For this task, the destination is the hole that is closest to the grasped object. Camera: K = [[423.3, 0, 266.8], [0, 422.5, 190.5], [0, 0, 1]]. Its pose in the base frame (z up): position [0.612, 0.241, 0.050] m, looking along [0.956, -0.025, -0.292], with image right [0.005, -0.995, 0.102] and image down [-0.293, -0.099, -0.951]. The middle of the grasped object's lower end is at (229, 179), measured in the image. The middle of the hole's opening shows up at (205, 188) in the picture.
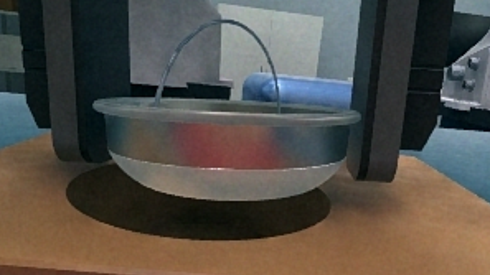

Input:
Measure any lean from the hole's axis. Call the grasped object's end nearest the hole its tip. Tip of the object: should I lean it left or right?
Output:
Left.
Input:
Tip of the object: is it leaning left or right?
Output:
Right.
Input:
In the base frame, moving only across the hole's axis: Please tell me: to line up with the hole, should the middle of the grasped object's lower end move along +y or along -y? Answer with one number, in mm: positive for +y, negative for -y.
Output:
+4.7
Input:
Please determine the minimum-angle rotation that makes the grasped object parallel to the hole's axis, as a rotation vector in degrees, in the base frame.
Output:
[3, -3, 0]
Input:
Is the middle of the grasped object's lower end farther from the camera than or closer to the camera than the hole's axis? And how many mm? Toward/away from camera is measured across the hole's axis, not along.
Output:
Farther, 1.1 mm
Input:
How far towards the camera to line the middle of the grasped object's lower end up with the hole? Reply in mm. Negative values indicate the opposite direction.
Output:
+1.1
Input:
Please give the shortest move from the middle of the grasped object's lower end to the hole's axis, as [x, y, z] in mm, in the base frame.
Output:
[-1.5, 4.7, 0.0]
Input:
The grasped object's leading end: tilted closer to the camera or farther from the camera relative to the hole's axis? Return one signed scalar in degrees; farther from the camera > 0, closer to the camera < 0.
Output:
-4
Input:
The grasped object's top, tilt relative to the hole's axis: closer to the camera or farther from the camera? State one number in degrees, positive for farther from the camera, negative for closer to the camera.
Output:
+4
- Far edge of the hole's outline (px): (209, 159)
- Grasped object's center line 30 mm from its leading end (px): (233, 27)
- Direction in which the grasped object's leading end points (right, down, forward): [-0.05, 0.97, 0.24]
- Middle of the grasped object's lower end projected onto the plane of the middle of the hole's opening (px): (228, 188)
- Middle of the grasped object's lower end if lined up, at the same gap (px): (205, 178)
